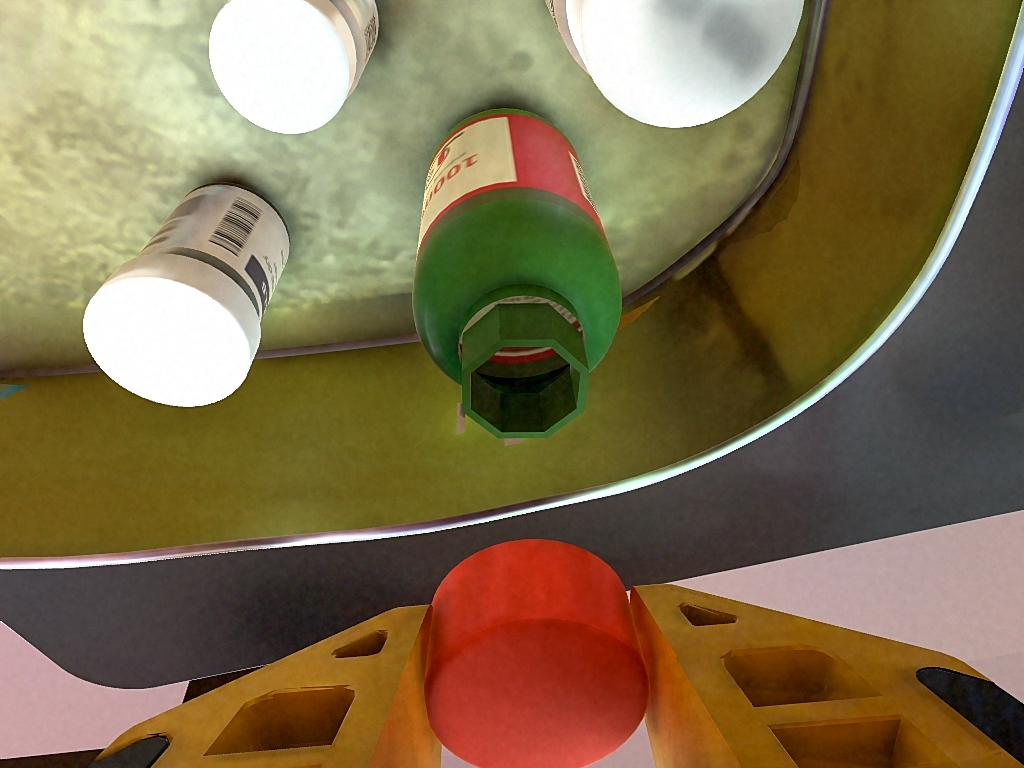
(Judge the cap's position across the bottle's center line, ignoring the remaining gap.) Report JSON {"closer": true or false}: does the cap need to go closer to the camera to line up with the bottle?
{"closer": true}

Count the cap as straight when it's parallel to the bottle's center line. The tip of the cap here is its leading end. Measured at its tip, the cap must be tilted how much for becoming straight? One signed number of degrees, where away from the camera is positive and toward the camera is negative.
-11°

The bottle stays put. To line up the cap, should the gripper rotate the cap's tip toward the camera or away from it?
Rotate the tip 11° toward the camera.

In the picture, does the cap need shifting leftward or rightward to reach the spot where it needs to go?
It needs shifting rightward.
